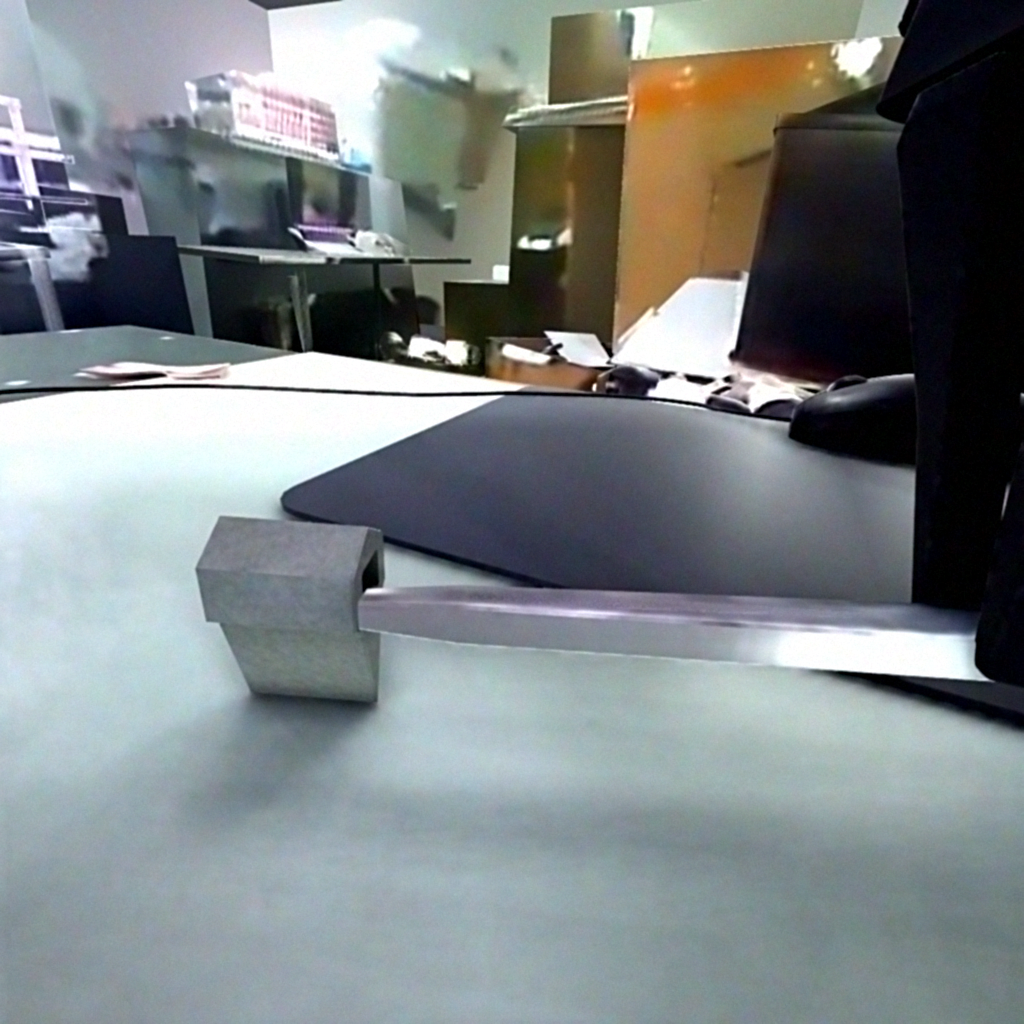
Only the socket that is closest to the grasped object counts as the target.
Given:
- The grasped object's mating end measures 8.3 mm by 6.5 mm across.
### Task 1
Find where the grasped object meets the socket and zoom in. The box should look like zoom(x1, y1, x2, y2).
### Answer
zoom(340, 490, 580, 730)
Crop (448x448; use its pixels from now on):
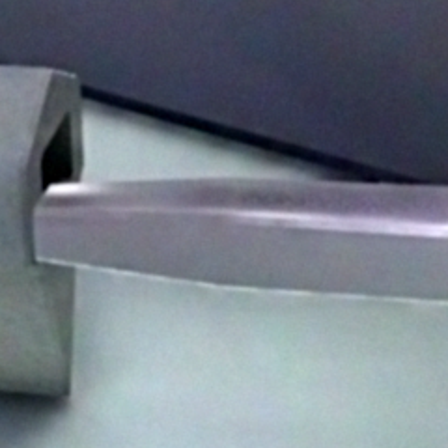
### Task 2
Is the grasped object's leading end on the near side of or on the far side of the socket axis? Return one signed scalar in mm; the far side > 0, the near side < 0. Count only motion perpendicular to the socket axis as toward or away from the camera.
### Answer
-6
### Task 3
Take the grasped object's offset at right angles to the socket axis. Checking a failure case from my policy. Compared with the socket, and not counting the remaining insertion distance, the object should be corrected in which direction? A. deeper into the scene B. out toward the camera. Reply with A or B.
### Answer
A
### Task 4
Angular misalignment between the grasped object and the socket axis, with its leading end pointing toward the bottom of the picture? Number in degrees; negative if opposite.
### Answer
1
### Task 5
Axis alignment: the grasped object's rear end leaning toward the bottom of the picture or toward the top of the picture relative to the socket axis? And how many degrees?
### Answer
1 degree up
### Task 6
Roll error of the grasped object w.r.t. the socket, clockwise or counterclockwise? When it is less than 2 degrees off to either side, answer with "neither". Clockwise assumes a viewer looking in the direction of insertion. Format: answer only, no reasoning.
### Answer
Clockwise
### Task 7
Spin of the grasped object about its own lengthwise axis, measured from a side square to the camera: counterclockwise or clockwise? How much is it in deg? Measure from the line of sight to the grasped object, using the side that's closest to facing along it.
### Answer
26 degrees counterclockwise
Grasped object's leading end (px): [42, 221]
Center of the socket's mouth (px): [57, 166]
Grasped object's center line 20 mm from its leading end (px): [277, 233]
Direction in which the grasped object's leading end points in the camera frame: [-1.00, -0.05, 0.03]
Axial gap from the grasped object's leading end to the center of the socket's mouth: 1 mm
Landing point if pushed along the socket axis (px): [31, 220]
